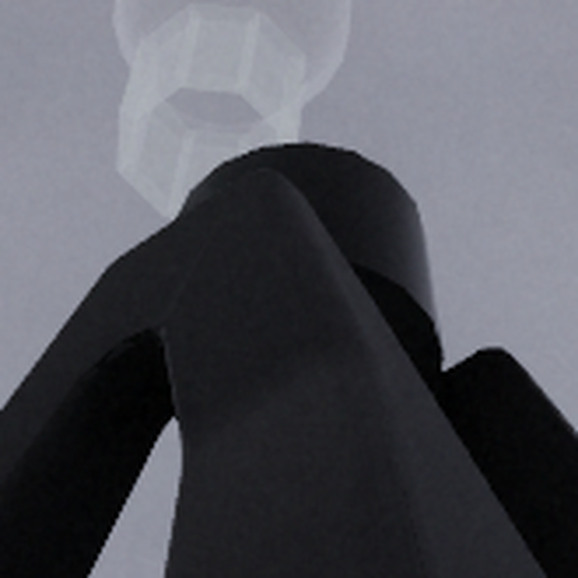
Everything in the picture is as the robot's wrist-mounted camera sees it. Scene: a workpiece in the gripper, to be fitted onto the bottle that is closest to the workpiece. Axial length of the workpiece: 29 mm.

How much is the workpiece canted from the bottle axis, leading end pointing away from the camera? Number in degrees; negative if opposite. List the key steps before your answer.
If it were straight, the workpiece would be seen about 37° from end-on
It's seen about 36° from end-on
Its tail end leans 37 - 36 = 1° towards the camera, so its leading end points away from the camera
Final answer: +1
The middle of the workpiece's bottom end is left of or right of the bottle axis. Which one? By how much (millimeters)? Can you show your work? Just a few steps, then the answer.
Leading end at [298, 248], bottle at [205, 150]
Gap along the axis ≈ 6.8 mm
Pushed straight on, it lands at [303, 193]
Its miss has a component of 103.6 px right
Scale that way ≈ 13.39 px/mm
Offset = 103.6 / 13.39 = 7.7 mm
Final answer: Right, 7.7 mm
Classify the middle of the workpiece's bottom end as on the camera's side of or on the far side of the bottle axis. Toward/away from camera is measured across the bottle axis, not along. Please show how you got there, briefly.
Leading end at [298, 248], bottle at [205, 150]
Gap along the axis ≈ 6.8 mm
Pushed straight on, it lands at [303, 193]
Its miss has a component of 28.8 px away from the camera
Scale that way ≈ 11.03 px/mm
Offset = 28.8 / 11.03 = 2.6 mm
Final answer: Far side
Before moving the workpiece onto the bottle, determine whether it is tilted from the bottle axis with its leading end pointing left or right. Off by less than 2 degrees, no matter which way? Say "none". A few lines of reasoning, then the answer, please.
Leading end at [298, 248]
10 mm back along its center line: [300, 337]
If it were straight, that would be at [289, 339]
The difference has a component of 10.7 px right
At about 15.03 px/mm, that's 10.7 / 15.03 = 0.7 mm
Its tail end leans asin(0.7 / 10) = 4° that way, so its leading end points left
Final answer: Left
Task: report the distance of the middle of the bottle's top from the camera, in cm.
12.6 cm
